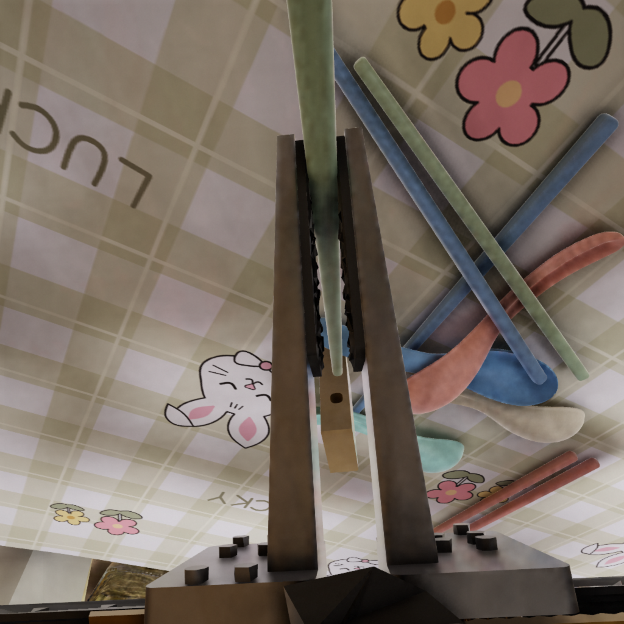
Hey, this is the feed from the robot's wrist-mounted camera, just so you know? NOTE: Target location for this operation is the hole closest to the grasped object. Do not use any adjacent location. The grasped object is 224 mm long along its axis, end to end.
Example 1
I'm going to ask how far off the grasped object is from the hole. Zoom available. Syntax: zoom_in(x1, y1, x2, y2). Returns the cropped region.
zoom_in(300, 320, 410, 430)
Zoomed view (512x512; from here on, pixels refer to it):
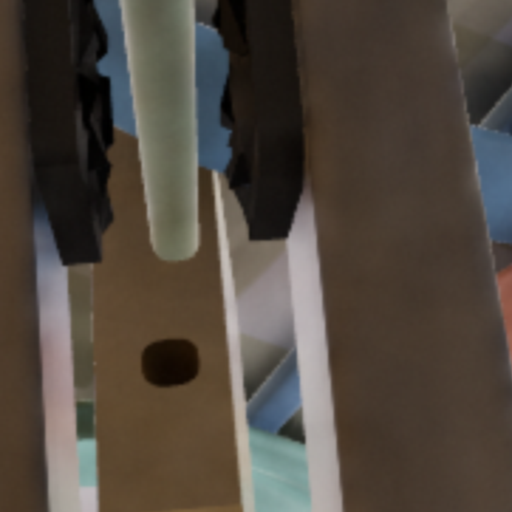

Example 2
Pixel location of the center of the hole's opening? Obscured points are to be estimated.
x=170, y=362

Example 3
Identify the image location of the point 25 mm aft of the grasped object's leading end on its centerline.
x=168, y=150

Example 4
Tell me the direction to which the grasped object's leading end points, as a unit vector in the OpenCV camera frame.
[0.08, 0.46, 0.88]

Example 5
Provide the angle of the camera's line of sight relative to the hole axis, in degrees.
38

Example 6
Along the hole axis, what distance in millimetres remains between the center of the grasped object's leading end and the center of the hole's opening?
17.7 mm

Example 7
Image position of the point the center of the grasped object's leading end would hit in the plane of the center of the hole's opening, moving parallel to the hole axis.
x=192, y=345

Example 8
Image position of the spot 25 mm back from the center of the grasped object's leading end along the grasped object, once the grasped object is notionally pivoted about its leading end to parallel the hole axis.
x=147, y=74

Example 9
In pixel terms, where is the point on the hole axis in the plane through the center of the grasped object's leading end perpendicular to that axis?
x=151, y=258

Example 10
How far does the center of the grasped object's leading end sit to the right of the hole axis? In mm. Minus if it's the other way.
2.7

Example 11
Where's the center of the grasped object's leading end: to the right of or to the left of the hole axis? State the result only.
right

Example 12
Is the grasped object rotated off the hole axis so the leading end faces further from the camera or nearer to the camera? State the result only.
further

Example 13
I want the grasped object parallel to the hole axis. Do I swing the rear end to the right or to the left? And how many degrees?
2° left

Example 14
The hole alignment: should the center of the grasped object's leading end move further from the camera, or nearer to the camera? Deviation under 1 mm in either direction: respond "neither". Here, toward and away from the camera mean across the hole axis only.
nearer

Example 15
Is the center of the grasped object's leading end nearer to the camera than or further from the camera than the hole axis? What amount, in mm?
1.7 mm further
